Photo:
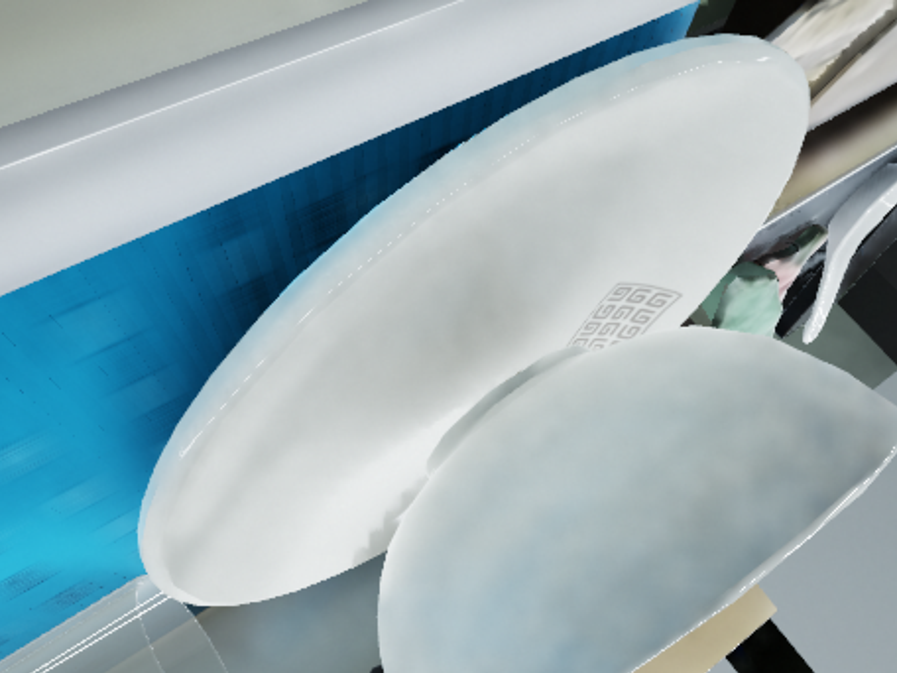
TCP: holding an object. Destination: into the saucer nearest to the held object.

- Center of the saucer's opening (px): (502, 402)
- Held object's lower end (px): (506, 413)
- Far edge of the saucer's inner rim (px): (538, 449)
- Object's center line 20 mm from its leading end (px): (561, 483)
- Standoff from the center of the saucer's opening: 3.0 mm
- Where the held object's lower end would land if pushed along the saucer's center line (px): (498, 403)
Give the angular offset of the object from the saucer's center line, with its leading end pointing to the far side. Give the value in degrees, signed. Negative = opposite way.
-1
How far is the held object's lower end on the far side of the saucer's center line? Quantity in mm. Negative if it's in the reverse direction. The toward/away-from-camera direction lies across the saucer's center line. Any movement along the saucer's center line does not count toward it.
-1.4
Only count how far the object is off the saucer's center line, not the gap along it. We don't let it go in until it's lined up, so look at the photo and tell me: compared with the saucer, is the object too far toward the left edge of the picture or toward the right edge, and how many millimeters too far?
Toward the left edge, 0.8 mm
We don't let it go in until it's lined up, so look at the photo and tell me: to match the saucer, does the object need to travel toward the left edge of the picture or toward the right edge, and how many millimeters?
Toward the right edge, 0.8 mm
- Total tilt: 1 degree
